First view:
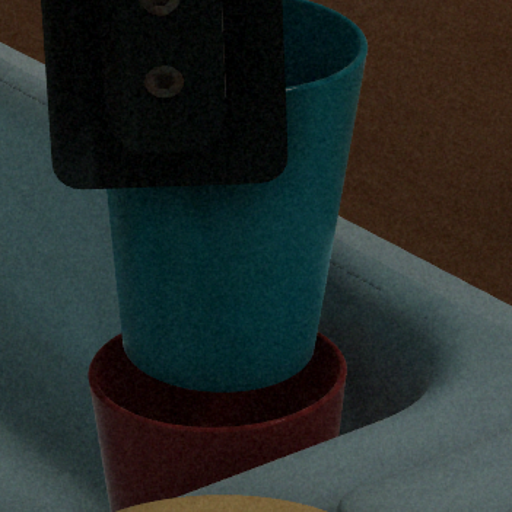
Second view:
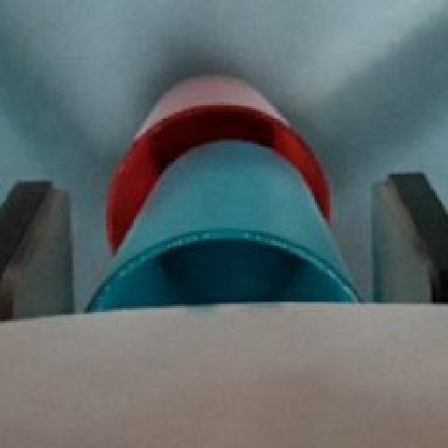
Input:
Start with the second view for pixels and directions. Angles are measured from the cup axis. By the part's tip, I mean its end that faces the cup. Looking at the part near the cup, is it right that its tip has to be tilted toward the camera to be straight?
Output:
No
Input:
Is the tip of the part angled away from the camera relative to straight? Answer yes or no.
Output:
no
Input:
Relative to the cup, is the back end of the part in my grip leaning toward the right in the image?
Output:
No
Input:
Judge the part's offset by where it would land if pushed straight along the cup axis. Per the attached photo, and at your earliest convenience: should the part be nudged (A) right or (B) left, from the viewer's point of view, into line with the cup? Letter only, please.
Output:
B
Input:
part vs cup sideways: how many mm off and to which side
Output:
2 mm, right
